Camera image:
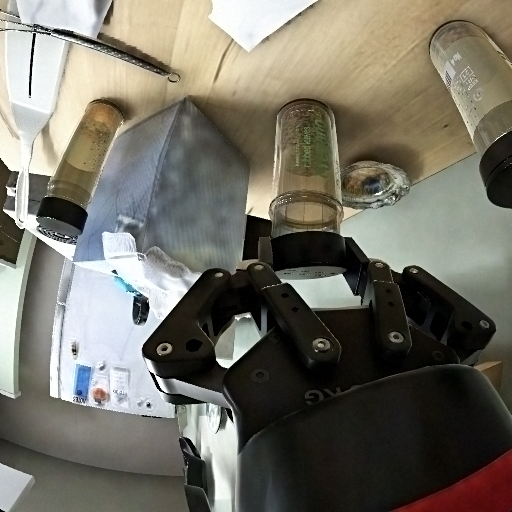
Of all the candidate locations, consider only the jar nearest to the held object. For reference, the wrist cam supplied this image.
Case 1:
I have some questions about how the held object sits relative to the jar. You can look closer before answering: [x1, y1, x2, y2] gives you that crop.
[250, 170, 380, 300]
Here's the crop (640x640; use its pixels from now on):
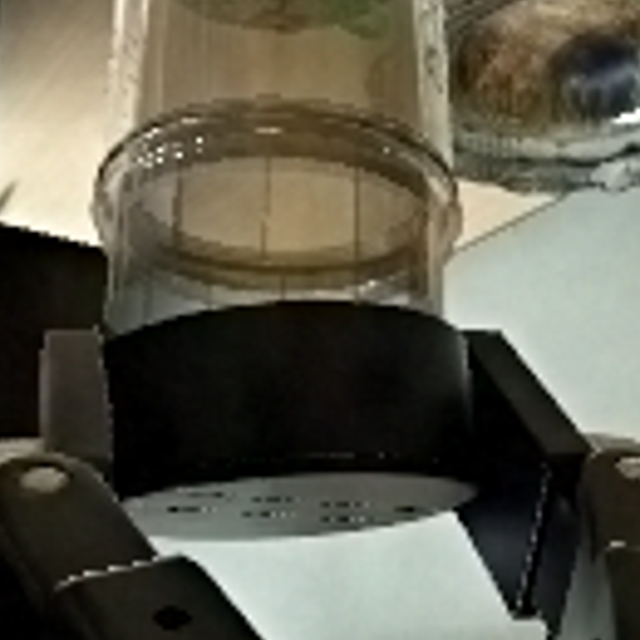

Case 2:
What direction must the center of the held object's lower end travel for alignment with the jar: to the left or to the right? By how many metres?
left, 0.0003 m

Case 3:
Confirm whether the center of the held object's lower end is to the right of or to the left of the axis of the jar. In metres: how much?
right, 0.0003 m

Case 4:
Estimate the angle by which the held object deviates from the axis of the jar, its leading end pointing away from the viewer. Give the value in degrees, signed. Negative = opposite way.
-3

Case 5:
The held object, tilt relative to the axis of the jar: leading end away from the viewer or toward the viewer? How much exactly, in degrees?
toward, 3 degrees
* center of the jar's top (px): [273, 326]
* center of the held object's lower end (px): [274, 361]
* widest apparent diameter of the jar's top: 338 px
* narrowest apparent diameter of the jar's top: 118 px
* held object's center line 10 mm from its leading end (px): [280, 436]
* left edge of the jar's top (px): [104, 320]
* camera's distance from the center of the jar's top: 16.4 cm
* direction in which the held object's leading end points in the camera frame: [-0.02, -0.97, 0.24]
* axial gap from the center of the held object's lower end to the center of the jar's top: 0.0034 m
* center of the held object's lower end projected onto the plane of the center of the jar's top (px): [275, 336]
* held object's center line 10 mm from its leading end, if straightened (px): [271, 436]
